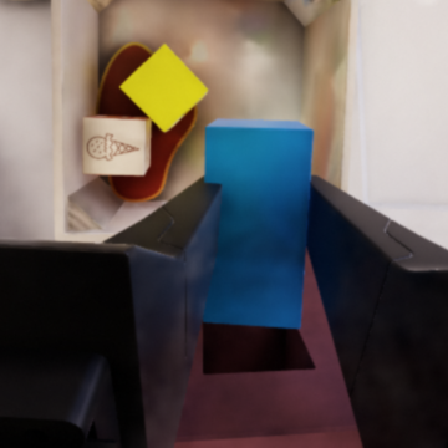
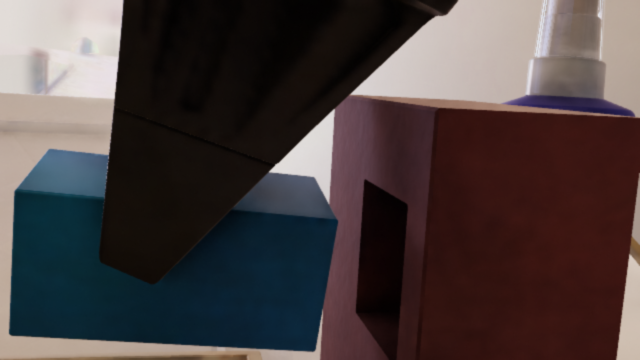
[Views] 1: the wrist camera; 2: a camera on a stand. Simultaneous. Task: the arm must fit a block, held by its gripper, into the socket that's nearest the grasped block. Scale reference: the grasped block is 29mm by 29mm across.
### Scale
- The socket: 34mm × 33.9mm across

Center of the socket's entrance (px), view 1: [251, 334]
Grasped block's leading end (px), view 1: [251, 297]
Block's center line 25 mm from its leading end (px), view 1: [254, 227]
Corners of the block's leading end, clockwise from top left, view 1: [213, 271], [289, 276], [300, 329], [202, 323]
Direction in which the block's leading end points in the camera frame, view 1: [-0.02, 0.99, 0.17]
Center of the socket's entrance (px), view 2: [378, 265]
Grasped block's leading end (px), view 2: [315, 259]
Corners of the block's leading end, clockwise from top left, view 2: [315, 176], [339, 220], [315, 353], [296, 289]
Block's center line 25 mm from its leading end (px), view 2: [199, 249]
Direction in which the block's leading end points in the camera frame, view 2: [0.97, 0.10, 0.20]
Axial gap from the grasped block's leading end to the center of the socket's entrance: 15 mm
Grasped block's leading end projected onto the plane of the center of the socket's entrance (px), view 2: [379, 259]
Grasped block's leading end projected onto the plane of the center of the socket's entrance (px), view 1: [250, 337]
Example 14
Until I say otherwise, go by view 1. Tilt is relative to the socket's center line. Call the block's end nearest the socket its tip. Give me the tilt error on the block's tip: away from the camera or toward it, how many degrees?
Away from the camera, 4.3°
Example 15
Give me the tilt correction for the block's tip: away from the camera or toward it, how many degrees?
Toward the camera, 4.3°
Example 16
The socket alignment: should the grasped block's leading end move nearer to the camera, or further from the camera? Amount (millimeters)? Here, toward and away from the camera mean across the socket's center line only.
2 mm further
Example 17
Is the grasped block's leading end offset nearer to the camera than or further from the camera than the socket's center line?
Nearer
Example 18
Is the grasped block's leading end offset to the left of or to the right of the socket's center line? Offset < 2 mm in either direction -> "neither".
neither
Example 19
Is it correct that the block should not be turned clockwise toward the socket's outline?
Yes
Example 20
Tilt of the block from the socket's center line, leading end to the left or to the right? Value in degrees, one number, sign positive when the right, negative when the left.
-0.9
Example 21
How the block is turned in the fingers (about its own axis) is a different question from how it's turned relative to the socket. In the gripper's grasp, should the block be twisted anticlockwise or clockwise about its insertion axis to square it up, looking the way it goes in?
Anticlockwise
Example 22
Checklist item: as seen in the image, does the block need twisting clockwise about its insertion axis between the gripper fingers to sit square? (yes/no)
No
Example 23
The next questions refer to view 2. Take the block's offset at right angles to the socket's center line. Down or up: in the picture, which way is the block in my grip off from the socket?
up
